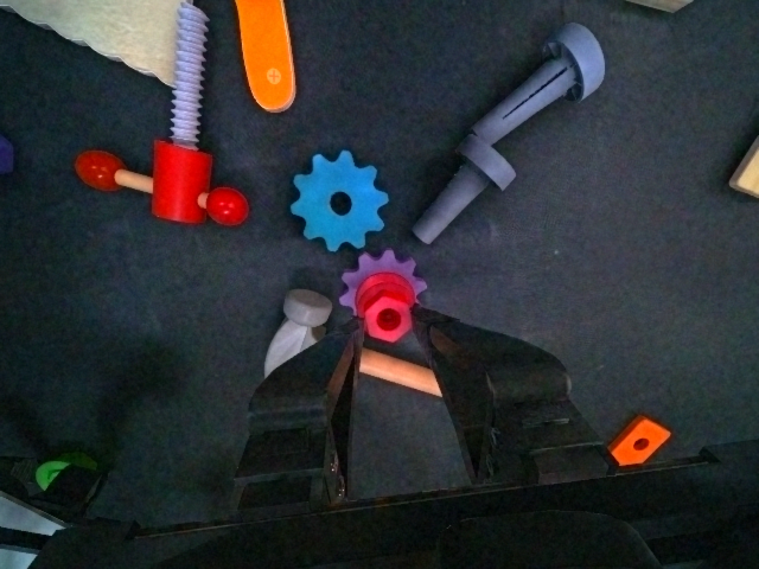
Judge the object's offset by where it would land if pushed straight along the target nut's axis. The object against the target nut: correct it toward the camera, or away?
toward the camera
